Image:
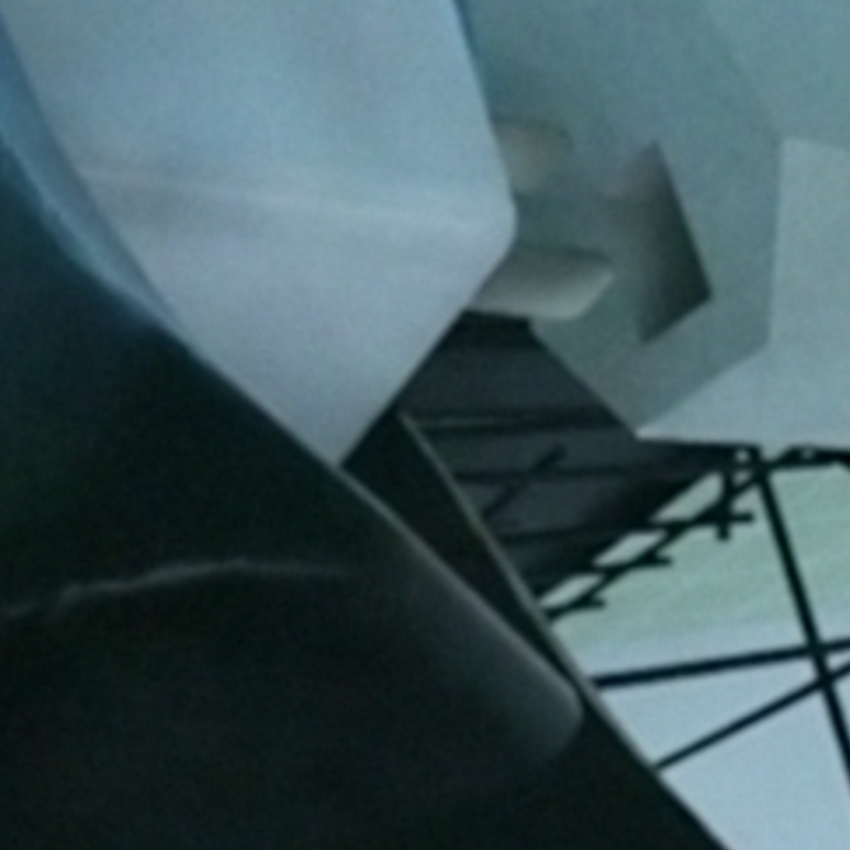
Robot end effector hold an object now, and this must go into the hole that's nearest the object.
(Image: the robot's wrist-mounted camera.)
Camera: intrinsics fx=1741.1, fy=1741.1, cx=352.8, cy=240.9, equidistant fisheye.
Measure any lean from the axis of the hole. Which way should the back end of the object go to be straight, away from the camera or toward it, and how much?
Toward the camera, 10 degrees.

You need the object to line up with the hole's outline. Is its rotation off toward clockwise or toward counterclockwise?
It's off toward counterclockwise.

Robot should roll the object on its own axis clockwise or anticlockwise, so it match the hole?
clockwise
